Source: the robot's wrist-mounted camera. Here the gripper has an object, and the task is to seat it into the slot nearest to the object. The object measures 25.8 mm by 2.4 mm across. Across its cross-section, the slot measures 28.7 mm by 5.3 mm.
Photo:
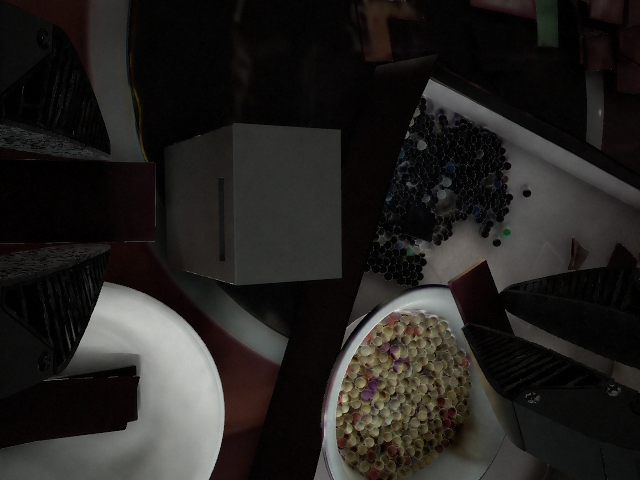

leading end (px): (155, 202)
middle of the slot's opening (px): (221, 219)
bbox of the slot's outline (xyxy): [218, 176, 224, 262]
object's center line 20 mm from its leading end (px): (90, 201)
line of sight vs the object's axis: 83.4 deg
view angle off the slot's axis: 69.9 deg
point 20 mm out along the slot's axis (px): (162, 220)
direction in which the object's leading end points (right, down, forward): [0.93, -0.01, 0.37]
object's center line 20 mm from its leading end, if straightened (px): (91, 202)
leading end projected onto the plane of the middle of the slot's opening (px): (218, 202)
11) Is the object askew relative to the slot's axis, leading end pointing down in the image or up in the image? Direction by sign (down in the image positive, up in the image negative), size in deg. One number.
0.7
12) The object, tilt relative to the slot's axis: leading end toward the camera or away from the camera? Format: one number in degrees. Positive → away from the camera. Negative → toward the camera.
-7.7
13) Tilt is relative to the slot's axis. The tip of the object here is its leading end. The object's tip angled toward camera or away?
toward
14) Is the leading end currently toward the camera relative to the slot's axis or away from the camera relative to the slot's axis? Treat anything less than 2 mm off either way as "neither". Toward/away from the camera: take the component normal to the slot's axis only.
away
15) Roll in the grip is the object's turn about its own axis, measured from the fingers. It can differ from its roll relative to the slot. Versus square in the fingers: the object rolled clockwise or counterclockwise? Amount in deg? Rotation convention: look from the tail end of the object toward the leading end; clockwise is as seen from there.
1.8 deg clockwise
